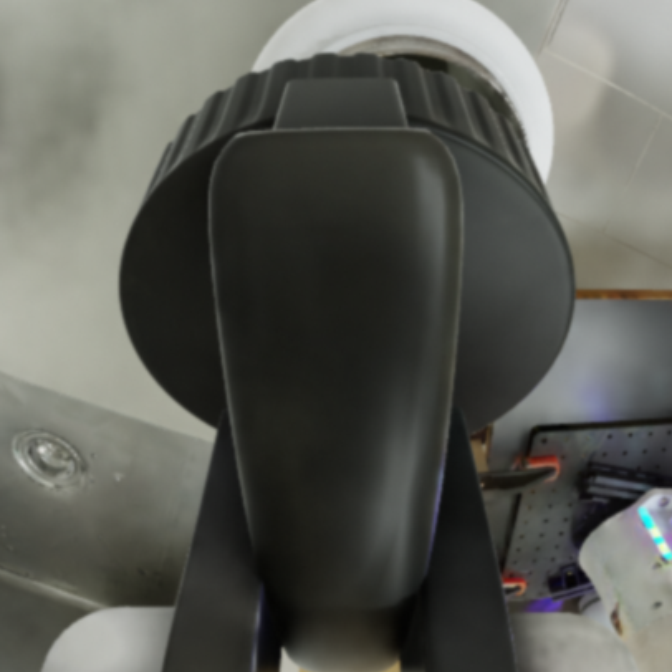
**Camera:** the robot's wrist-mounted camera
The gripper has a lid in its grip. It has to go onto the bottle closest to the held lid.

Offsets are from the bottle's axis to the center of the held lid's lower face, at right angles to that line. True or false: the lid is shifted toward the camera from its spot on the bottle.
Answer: False

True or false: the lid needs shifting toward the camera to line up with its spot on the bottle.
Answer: True

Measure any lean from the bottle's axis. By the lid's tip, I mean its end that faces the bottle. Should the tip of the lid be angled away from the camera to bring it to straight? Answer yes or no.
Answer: yes

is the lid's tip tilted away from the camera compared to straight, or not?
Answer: no

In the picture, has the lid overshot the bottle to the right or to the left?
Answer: It has overshot to the left.

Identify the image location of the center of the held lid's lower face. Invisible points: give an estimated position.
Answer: [347, 245]

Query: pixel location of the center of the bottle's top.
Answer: [408, 174]

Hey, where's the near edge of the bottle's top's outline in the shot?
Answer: [393, 46]

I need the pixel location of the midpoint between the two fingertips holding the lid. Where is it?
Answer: [345, 470]

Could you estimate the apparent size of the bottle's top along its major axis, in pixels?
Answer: 253

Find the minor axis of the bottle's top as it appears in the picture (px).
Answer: 238

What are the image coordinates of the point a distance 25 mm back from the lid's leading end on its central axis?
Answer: [345, 348]

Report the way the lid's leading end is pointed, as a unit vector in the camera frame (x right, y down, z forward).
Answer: [0.05, -0.71, 0.71]

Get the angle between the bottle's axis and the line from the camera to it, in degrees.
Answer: 16.4

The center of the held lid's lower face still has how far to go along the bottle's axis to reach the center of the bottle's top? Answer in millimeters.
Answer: 35 mm

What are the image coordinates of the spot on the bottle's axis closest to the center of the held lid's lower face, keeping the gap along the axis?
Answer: [424, 230]

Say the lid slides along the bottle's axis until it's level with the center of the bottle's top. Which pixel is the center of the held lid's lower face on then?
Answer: [349, 185]
